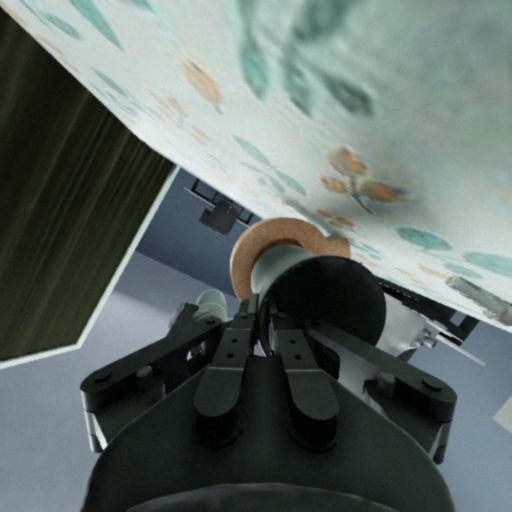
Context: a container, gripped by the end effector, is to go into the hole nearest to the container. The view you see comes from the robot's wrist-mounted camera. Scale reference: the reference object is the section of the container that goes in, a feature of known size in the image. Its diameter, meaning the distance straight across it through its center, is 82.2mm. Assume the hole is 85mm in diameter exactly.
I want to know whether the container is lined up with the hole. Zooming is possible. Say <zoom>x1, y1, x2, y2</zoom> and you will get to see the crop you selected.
<zoom>230, 220, 360, 350</zoom>
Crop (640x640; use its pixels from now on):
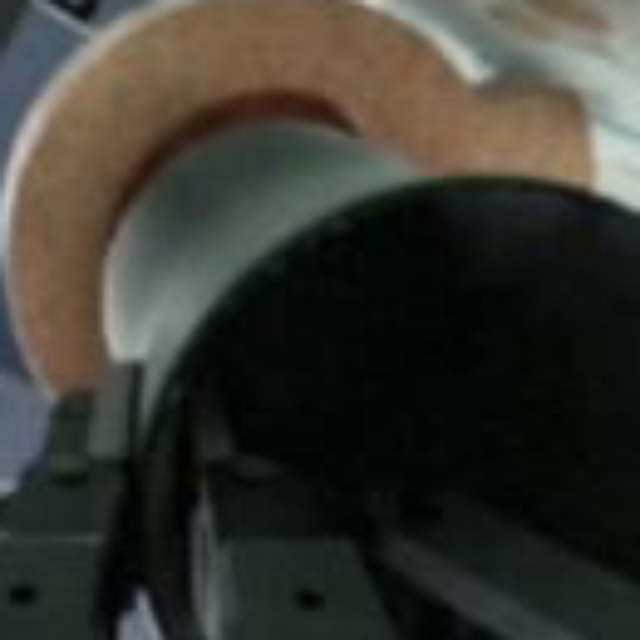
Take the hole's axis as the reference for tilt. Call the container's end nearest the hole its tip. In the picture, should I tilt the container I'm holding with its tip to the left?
Yes
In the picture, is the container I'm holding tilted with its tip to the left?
No
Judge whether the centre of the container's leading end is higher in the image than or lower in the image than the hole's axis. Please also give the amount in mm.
lower, 4 mm
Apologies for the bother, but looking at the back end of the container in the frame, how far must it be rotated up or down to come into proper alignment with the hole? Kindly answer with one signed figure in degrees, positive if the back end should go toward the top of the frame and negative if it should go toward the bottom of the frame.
-2.5°
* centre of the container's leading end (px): (273, 290)
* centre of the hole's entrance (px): (269, 256)
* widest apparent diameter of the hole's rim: 334 px
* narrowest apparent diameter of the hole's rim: 305 px
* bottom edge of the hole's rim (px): (264, 409)
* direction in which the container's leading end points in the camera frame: [-0.11, -0.18, 0.98]
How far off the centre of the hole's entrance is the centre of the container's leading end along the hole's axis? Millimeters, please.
Can't tell exactly from this far: probably 0 to 18 mm. A closer look would settle it.
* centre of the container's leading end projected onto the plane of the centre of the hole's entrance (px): (254, 271)
